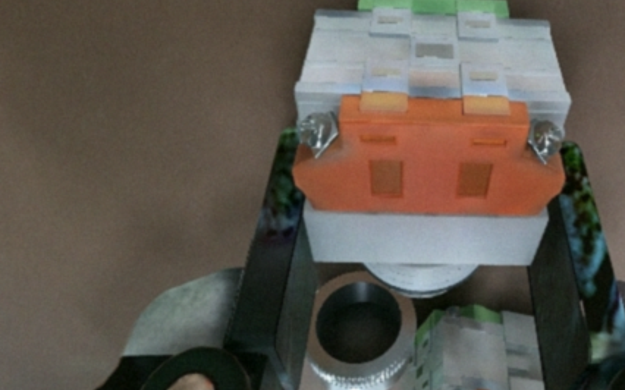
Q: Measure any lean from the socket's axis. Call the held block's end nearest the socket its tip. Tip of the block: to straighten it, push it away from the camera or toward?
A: Toward
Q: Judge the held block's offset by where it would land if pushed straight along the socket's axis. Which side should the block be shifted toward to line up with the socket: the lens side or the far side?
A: the lens side
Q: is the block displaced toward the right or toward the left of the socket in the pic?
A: toward the right
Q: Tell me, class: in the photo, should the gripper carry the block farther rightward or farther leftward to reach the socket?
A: It should carry it farther leftward.
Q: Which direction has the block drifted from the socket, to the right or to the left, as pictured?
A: It has drifted to the right.
